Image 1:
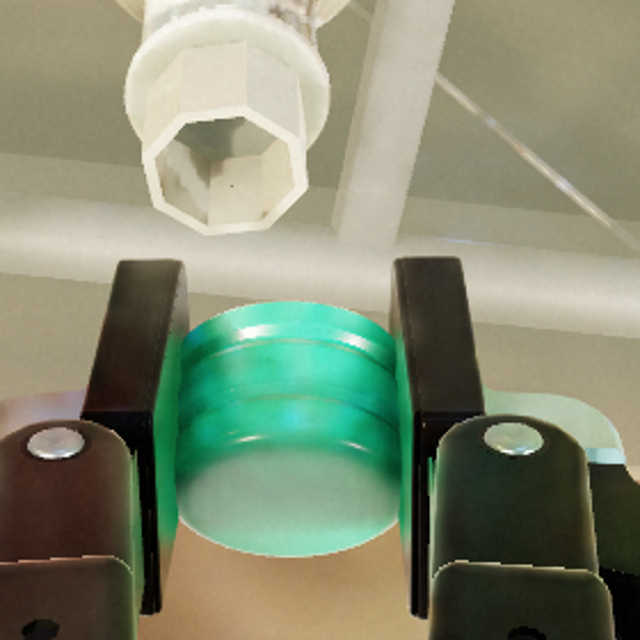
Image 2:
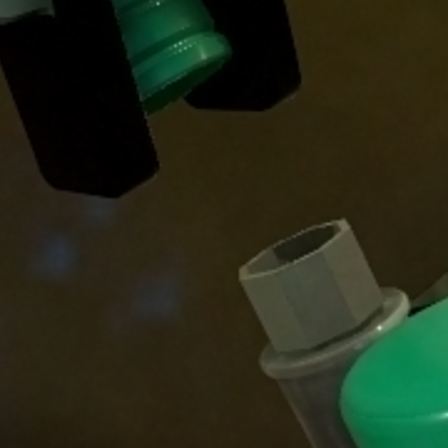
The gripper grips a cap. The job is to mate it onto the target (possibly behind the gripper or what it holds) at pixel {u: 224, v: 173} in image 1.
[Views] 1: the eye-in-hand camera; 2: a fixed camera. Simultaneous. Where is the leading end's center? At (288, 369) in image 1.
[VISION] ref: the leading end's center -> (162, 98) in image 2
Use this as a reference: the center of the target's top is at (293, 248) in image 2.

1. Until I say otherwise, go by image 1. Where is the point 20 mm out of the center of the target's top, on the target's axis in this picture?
(221, 285)
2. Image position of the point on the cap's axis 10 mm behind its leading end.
(288, 449)
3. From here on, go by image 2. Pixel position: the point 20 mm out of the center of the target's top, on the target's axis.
(237, 135)
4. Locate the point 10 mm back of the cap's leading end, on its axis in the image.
(126, 41)
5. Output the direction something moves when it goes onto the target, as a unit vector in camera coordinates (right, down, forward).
[0.44, 0.87, 0.23]
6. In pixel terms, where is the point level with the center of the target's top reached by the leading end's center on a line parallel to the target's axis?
(250, 272)
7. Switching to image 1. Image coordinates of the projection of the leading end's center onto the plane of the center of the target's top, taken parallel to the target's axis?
(285, 192)
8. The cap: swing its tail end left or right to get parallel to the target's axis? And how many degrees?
0 degrees
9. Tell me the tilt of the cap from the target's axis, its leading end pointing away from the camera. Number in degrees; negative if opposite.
-10
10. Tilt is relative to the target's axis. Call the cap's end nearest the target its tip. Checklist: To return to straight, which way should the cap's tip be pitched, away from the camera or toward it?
The tip should be pitched 10° away from the camera.
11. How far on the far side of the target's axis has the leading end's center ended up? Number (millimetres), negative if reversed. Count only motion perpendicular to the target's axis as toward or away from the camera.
3
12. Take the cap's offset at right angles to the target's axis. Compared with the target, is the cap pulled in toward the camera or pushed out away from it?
Pushed out
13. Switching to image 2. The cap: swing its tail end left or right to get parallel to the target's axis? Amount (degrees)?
5 degrees right
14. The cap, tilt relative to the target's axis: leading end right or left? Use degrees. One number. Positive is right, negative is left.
5
